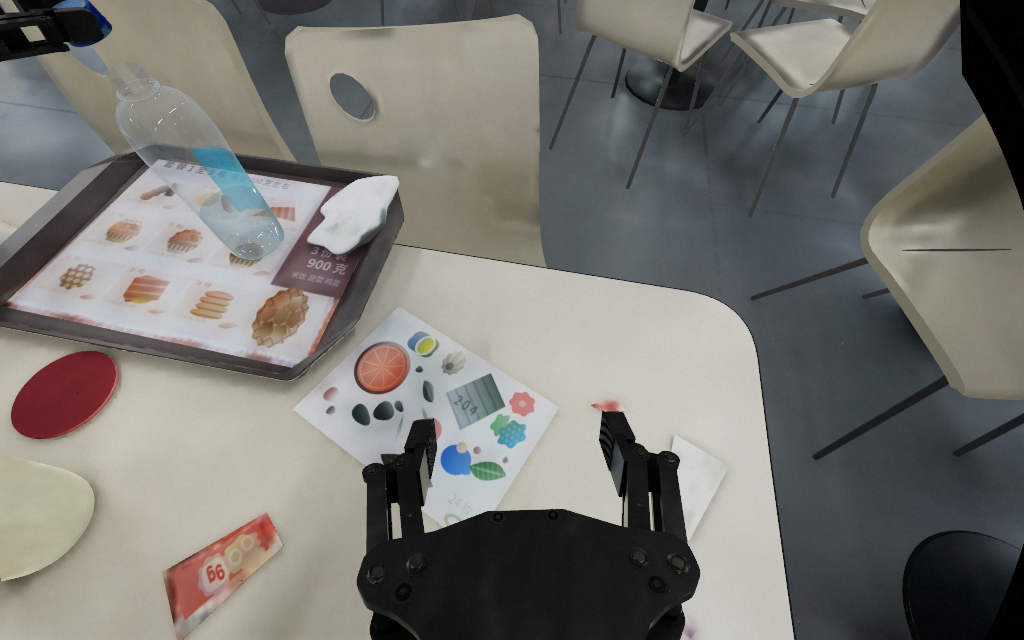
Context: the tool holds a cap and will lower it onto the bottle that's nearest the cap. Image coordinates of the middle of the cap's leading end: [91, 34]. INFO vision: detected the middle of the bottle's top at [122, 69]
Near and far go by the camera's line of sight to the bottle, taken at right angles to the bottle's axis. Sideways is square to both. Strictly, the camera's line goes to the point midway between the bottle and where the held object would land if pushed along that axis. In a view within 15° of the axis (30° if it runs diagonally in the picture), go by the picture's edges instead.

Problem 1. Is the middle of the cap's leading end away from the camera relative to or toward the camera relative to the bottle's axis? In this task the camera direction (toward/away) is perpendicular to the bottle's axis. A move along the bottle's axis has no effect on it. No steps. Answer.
Away
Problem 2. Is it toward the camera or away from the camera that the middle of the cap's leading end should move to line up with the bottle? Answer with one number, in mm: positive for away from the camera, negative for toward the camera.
-7
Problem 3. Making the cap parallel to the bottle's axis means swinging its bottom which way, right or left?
Left
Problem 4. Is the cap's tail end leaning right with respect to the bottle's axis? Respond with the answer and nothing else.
No
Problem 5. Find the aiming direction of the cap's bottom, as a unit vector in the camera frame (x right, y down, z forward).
[0.08, 0.43, 0.90]
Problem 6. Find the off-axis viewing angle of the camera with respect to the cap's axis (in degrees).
72 deg
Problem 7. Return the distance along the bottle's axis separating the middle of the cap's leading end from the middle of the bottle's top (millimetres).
23 mm
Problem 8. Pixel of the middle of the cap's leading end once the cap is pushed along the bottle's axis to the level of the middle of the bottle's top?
[117, 67]
